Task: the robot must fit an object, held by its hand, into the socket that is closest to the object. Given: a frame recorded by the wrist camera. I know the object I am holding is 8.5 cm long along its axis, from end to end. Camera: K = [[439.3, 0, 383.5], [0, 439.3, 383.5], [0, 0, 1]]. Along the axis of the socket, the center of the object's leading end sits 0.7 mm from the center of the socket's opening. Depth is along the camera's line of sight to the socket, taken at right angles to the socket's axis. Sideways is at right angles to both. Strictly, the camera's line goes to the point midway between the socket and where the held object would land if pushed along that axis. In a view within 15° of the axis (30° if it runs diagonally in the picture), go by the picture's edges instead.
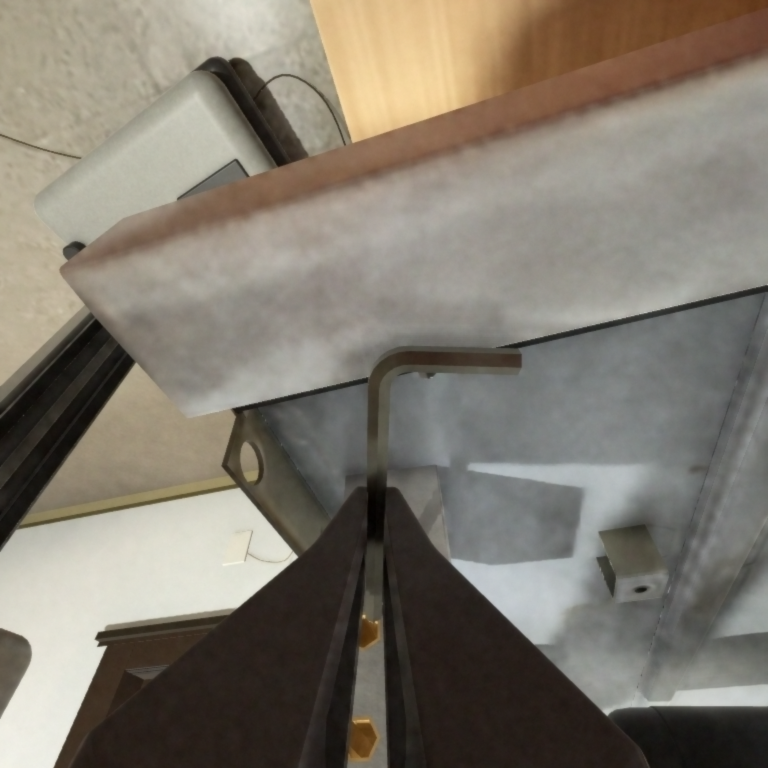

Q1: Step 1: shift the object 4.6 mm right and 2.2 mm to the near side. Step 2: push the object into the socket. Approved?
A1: Not yet. That move goes the wrong way. Tilt the object's back end 16° left and 5° to the near side, pivoting on its leading end. Move the object 4.6 mm left and 2.2 mm to the near side. Then guide it straight in.
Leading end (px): (373, 614)
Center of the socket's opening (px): (363, 630)
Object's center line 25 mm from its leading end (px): (376, 554)
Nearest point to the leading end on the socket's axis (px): (362, 629)
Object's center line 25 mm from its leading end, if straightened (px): (354, 572)
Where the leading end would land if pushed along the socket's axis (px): (373, 615)
